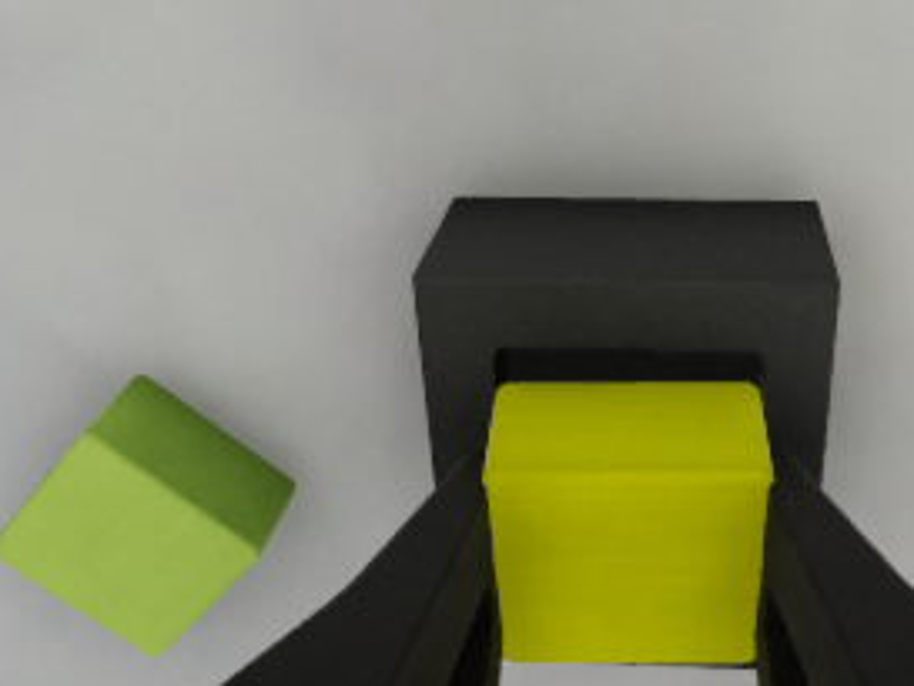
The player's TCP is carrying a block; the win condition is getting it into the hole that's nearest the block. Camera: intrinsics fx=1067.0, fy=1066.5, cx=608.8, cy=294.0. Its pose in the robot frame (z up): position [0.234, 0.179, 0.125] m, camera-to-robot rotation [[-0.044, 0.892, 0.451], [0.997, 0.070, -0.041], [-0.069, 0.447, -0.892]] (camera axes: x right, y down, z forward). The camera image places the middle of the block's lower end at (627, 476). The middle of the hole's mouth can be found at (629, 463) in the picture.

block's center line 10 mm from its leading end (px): (628, 542)
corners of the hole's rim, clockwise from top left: (492, 346), (767, 352), (754, 570), (507, 561)
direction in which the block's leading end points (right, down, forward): [0.01, -0.56, 0.83]
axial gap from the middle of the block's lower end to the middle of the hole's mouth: 2.5 mm
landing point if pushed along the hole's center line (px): (629, 463)
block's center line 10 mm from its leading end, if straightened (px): (622, 533)

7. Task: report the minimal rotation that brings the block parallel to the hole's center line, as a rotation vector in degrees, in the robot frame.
[4, -7, 0]

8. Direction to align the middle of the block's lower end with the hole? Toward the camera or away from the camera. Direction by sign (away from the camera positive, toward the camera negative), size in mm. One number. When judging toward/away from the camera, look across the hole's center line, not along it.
0.0

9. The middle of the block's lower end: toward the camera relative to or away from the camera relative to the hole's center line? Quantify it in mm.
0.0 mm

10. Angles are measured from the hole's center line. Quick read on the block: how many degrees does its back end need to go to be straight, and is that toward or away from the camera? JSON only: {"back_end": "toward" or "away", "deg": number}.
{"back_end": "toward", "deg": 7.2}

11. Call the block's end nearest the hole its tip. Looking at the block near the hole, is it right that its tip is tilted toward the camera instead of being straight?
Yes

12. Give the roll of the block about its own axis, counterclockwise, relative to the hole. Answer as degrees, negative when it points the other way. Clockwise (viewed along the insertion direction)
-0.3

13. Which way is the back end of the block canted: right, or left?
It's canted right.

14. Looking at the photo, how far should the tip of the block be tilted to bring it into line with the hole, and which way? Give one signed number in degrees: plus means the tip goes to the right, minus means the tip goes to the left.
3.7°

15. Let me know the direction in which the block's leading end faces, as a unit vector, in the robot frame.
[-0.13, -0.06, -0.99]

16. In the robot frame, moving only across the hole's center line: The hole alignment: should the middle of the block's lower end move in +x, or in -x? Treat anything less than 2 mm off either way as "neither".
neither

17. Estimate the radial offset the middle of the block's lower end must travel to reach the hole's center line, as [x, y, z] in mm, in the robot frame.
[0.0, 0.1, 0.0]
